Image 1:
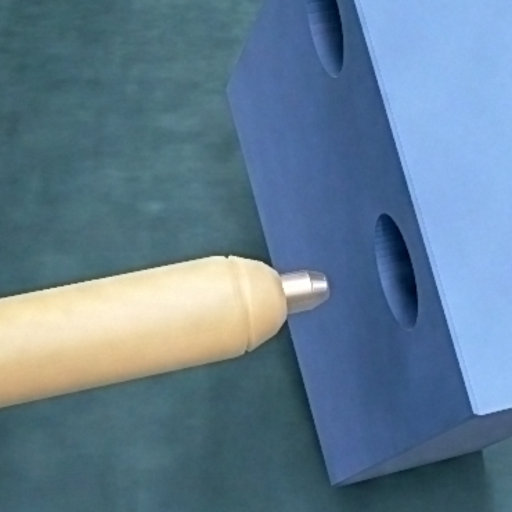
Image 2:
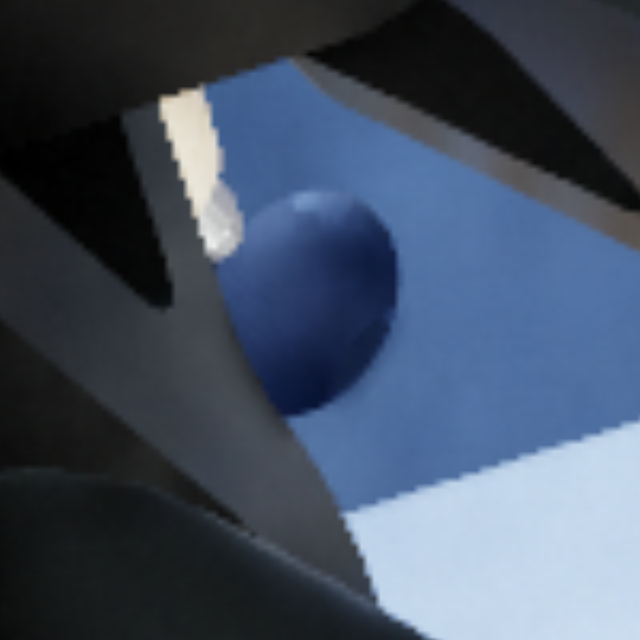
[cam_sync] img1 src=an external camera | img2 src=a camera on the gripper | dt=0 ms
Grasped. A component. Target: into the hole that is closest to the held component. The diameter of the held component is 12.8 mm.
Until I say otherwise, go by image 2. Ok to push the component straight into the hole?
Yes. It's lined up and straight, so slide it straight in.
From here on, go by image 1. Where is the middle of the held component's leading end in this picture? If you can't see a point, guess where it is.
(326, 285)
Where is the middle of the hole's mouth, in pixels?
(395, 271)
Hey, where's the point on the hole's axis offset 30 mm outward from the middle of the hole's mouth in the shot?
(167, 324)
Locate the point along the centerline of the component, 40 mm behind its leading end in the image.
(11, 350)
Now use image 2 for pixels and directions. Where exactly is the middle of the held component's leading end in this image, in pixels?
(223, 236)
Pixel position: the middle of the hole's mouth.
(298, 301)
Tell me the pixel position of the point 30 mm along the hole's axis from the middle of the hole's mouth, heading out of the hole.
(34, 63)
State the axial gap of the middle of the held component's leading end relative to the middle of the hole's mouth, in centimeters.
0.9 cm
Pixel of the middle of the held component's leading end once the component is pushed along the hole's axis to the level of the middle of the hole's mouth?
(301, 307)
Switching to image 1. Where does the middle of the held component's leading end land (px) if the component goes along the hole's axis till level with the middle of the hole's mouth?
(396, 269)
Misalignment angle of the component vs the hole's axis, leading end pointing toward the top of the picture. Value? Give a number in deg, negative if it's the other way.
-1.2
